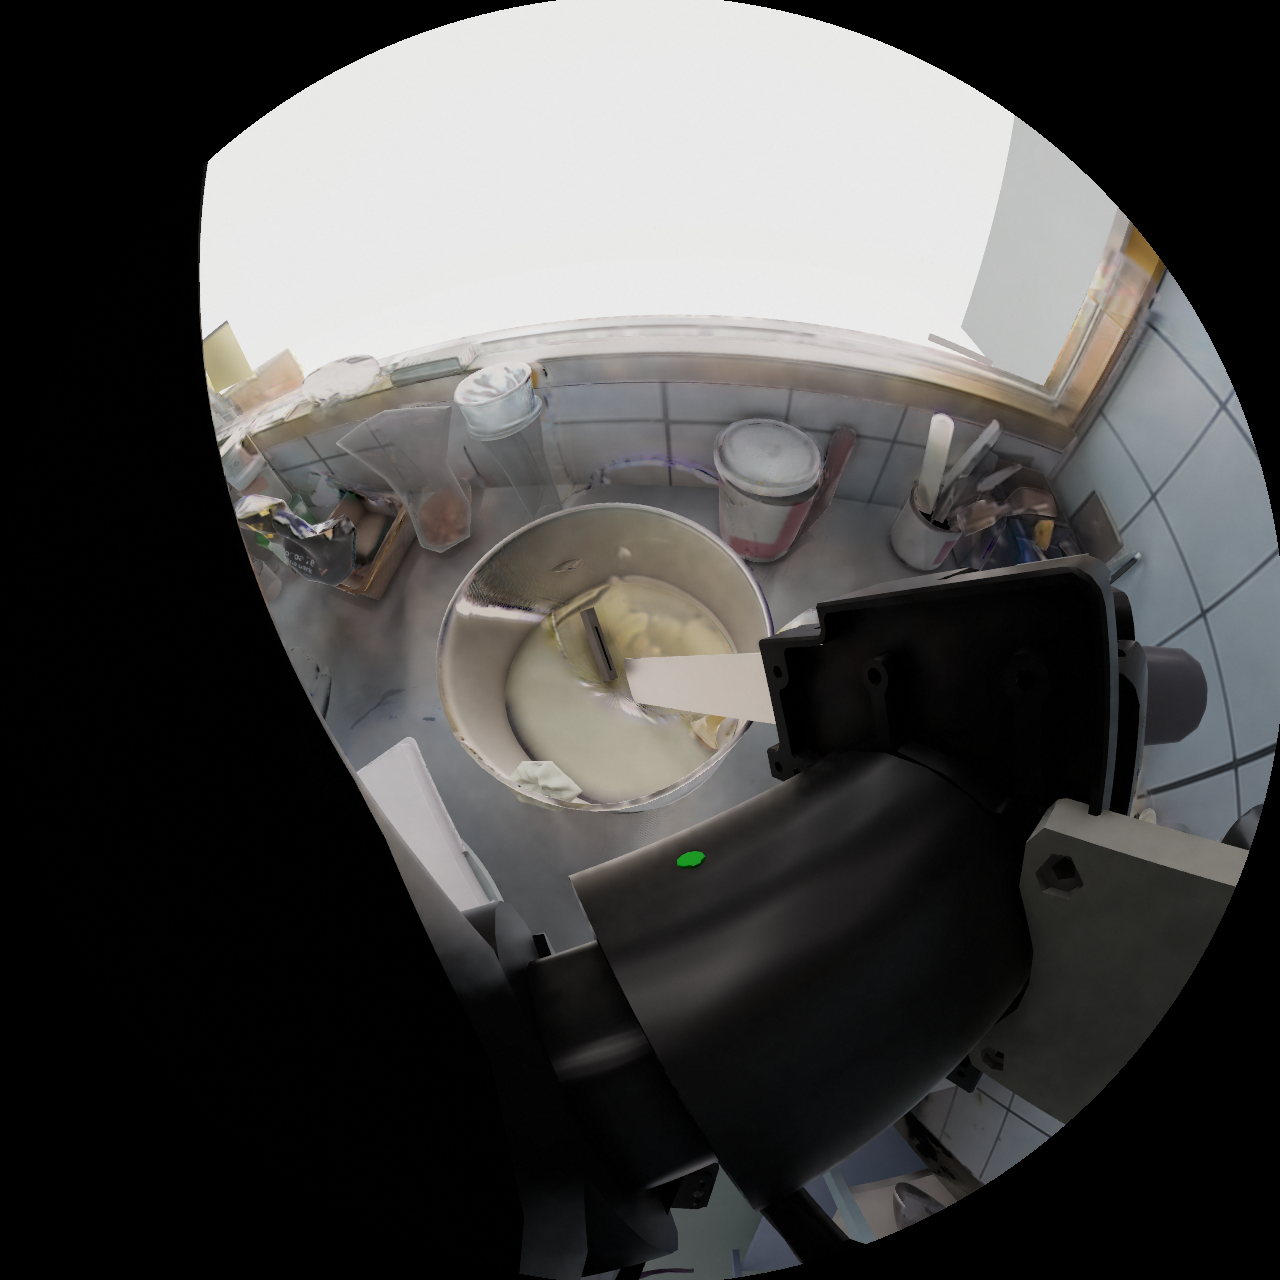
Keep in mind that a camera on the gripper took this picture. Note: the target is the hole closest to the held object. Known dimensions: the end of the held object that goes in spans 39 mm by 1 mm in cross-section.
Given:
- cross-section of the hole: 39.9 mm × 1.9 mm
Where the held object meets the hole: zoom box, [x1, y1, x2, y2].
[550, 580, 740, 770]
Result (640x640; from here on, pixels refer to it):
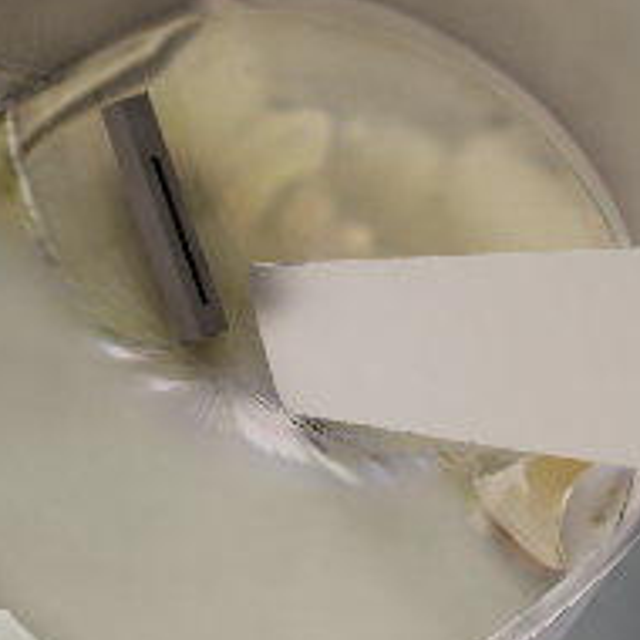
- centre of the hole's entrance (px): [180, 230]
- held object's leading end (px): [263, 338]
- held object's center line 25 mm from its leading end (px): [306, 341]
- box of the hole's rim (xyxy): [151, 155, 208, 305]
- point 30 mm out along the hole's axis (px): [226, 221]
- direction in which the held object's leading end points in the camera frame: [-0.44, 0.05, 0.90]
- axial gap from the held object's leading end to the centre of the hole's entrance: 0.008 m

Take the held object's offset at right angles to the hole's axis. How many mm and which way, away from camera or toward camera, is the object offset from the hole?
16 mm away from the camera.

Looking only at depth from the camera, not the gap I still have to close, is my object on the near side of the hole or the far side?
It's on the far side.

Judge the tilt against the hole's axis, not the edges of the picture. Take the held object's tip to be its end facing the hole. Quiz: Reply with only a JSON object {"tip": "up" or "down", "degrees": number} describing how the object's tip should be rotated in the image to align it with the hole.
{"tip": "down", "degrees": 3}

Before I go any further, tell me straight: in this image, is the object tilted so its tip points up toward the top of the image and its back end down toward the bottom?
Yes

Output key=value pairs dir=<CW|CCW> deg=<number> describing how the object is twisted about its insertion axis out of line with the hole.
dir=CW deg=3

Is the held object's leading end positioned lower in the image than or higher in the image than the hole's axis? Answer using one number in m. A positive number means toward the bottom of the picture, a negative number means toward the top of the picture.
0.030

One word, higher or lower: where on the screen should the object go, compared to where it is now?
higher

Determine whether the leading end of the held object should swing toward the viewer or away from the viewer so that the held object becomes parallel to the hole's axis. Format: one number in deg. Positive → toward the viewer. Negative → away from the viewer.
1
